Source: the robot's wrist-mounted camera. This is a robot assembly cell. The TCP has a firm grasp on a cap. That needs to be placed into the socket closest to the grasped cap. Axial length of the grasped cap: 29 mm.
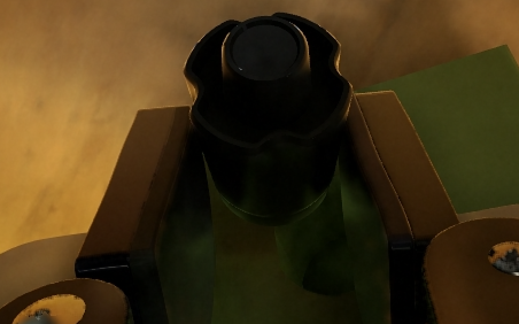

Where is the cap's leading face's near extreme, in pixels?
(291, 224)
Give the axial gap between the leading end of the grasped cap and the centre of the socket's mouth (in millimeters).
13.4
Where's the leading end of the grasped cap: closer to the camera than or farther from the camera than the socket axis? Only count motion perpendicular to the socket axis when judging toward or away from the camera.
Farther
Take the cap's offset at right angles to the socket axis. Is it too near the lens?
No
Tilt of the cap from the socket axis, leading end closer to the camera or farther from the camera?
Farther
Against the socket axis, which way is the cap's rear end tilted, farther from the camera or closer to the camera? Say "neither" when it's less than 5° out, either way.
Closer
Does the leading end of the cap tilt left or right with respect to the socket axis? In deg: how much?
10° left
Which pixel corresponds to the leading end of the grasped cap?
(273, 174)
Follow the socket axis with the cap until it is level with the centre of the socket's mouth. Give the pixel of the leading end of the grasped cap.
(298, 226)
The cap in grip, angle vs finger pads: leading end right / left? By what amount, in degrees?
1° left
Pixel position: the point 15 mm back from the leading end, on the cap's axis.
(269, 116)
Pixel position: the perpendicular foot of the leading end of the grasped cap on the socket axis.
(320, 177)
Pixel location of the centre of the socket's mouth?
(341, 230)
